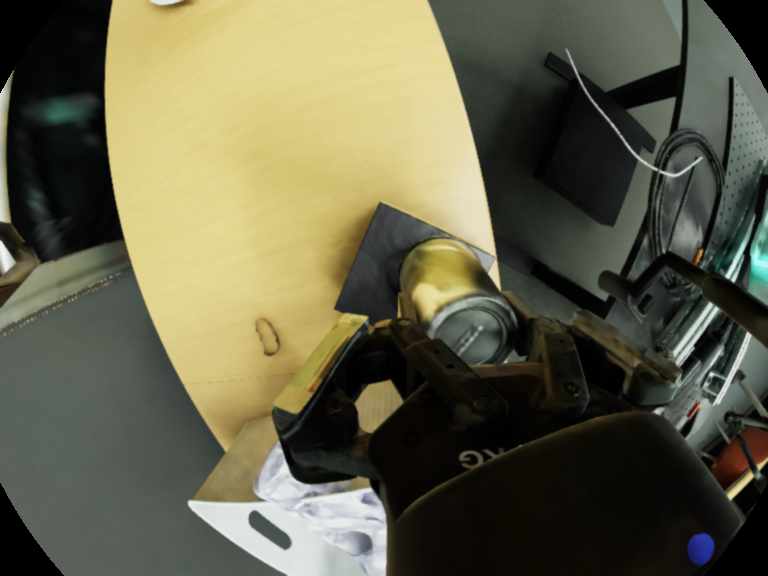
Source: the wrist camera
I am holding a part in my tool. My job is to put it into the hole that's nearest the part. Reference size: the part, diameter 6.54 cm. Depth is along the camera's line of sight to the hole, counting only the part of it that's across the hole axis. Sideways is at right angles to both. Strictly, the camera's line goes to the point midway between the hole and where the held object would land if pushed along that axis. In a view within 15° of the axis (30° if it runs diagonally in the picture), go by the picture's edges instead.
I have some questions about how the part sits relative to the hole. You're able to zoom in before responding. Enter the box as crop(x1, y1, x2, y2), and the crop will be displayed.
crop(330, 150, 540, 360)
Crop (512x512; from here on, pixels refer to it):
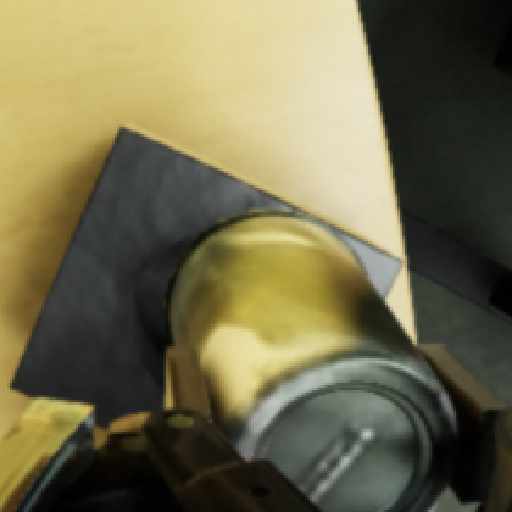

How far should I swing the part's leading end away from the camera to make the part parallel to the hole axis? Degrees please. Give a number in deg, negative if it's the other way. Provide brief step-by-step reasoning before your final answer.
If it were straight, the part would be seen about 18° from end-on
It's seen about 21° from end-on
Its rear end leans 21 - 18 = 3° further from the camera, so its leading end points nearer to the camera
So: 3

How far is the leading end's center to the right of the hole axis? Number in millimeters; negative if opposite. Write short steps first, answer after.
Leading end at (270, 312), hole at (227, 323)
Gap along the axis ≈ 22.8 mm
Pushed straight in, it lands at (261, 293)
Its miss has a component of 42.0 px to the right
Scale that way ≈ 2.95 px/mm
Offset = 42.0 / 2.95 = 14.2 mm
So: 14.2

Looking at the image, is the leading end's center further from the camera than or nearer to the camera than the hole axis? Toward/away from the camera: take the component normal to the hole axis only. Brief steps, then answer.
Leading end at (270, 312), hole at (227, 323)
Gap along the axis ≈ 22.8 mm
Pushed straight in, it lands at (261, 293)
Its miss has a component of 16.1 px nearer to the camera
Scale that way ≈ 2.84 px/mm
Offset = 16.1 / 2.84 = 5.7 mm
So: nearer

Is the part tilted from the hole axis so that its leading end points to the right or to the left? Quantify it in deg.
0°

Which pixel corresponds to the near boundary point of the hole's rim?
(192, 233)

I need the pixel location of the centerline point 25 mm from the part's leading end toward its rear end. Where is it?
(284, 341)

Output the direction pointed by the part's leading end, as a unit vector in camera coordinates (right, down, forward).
[0.02, -0.35, 0.94]

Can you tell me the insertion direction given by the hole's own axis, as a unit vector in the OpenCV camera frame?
[0.05, -0.30, 0.95]

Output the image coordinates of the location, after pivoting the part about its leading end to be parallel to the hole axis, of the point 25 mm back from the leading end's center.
(282, 337)
